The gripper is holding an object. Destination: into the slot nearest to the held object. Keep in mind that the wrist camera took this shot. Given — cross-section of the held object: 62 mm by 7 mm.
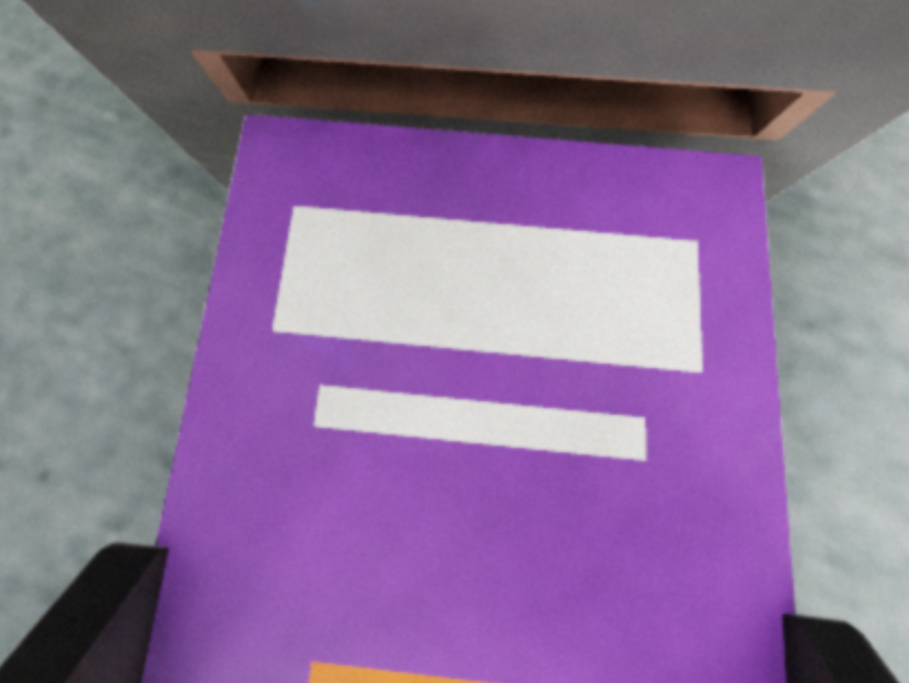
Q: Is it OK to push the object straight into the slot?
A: No. Swing the object's tail end 2° towards the camera, pivoting on its leading end. Then push it straight in.
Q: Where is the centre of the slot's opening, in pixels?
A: (501, 97)
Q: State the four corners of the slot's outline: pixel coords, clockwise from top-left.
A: (218, 54), (804, 92), (754, 136), (250, 101)
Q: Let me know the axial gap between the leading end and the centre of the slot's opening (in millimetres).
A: 5.6
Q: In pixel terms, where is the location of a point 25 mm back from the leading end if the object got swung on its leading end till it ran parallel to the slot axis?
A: (484, 352)
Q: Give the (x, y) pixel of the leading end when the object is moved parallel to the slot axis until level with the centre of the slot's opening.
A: (499, 103)
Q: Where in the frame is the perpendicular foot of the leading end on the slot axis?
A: (498, 138)
